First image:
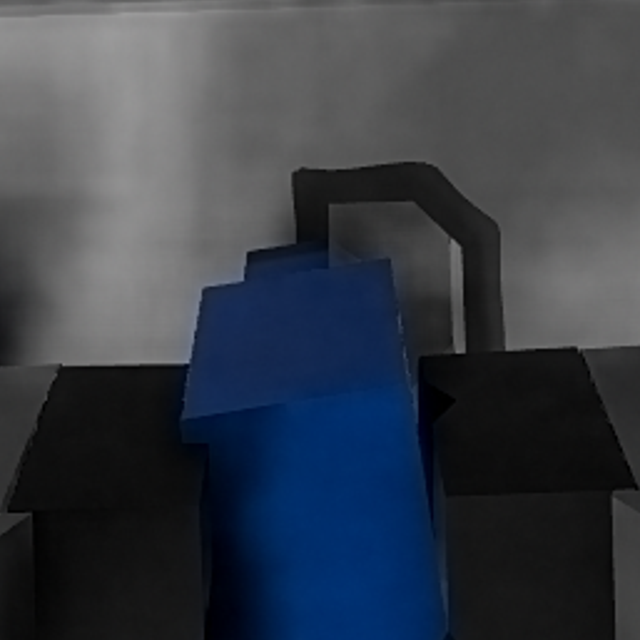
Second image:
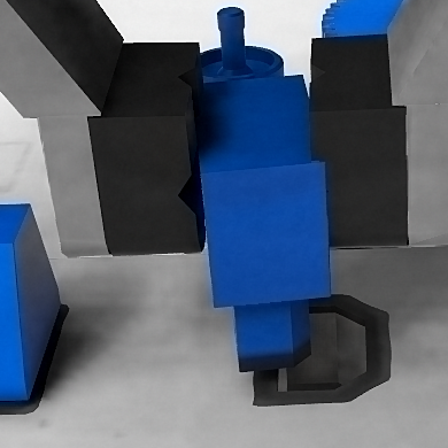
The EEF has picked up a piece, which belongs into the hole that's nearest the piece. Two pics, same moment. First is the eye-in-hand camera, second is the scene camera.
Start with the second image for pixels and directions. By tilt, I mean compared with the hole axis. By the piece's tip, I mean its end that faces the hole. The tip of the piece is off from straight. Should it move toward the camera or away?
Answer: toward

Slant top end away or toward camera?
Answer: away

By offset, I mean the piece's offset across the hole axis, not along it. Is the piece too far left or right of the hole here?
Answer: left

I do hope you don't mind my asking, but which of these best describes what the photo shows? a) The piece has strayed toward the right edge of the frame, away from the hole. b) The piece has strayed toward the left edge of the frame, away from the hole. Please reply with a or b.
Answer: b

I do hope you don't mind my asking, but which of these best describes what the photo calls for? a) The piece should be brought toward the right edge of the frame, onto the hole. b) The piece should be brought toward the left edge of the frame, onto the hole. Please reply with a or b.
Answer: a
